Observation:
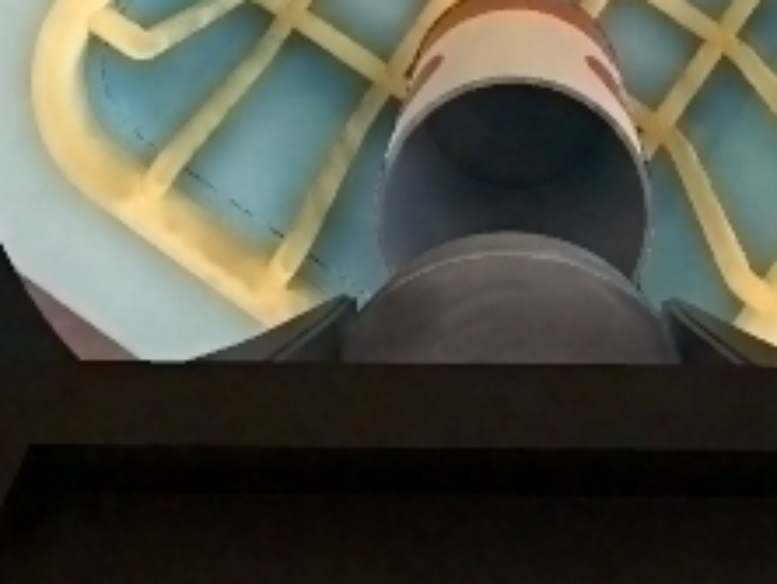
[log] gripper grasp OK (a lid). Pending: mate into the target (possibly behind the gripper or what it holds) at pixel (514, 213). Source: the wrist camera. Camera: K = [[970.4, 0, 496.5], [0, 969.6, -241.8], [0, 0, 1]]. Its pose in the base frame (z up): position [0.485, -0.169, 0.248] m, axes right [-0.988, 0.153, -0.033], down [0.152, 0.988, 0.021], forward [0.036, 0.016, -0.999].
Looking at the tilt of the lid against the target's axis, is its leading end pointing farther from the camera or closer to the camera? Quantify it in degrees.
Closer, 12 degrees

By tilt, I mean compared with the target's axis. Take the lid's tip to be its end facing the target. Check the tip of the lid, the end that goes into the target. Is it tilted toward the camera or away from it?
Toward the camera

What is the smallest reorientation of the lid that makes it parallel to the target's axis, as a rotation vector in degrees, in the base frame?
[13, 0, 0]

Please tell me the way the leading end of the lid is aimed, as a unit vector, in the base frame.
[-0.01, -0.22, -0.98]

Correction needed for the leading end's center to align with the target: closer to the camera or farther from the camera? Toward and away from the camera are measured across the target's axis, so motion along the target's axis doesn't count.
Closer

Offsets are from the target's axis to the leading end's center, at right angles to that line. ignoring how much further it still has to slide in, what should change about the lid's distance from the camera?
make it closer

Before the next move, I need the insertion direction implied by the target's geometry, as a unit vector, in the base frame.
[0.00, 0.00, -1.00]

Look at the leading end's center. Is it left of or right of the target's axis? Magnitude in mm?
0 mm

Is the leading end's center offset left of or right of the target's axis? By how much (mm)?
0 mm

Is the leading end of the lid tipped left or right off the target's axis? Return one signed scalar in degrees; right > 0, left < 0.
-2

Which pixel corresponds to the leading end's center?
[508, 360]

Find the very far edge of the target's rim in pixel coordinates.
[510, 344]

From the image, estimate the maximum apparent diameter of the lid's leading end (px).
304 px

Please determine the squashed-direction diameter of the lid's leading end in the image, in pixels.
250 px

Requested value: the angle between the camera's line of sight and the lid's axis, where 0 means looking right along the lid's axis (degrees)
45 degrees

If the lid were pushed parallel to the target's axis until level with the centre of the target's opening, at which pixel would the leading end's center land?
[511, 267]

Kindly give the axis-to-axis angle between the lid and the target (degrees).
13 degrees
